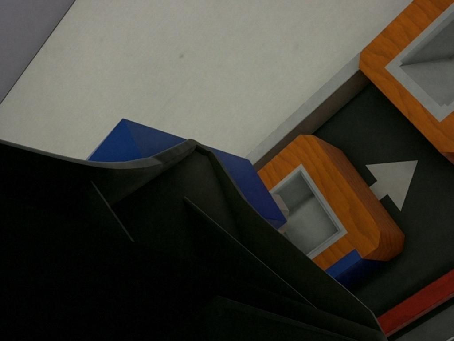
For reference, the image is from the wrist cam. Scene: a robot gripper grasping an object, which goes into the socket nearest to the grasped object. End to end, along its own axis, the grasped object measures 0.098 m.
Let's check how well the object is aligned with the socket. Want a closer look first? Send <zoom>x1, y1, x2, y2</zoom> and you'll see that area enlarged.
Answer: <zoom>210, 110, 390, 290</zoom>
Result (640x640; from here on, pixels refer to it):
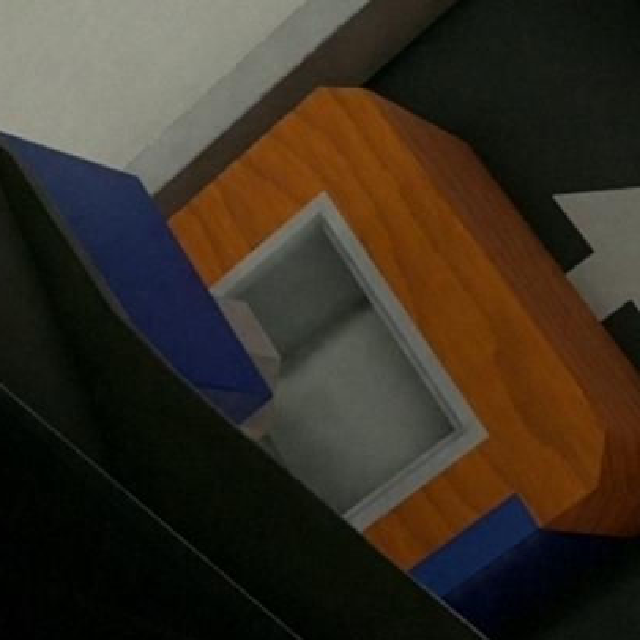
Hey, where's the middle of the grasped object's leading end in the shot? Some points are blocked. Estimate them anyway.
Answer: (203, 381)
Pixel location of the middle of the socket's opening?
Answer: (288, 399)
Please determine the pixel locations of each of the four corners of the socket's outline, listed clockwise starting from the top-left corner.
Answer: (137, 372), (319, 216), (461, 430), (256, 585)
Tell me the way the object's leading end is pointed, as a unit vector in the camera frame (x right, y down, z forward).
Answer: [0.58, 0.16, 0.80]
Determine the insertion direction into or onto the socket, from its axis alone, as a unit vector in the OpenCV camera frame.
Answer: [0.59, 0.18, 0.78]
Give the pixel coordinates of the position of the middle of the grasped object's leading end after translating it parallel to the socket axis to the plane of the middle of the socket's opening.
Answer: (271, 395)
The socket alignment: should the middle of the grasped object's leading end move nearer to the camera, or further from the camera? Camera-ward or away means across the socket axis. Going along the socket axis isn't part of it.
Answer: nearer
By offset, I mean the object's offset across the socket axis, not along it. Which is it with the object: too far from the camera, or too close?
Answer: Too far from the camera, 2 mm.
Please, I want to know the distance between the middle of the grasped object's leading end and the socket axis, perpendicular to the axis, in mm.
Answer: 2
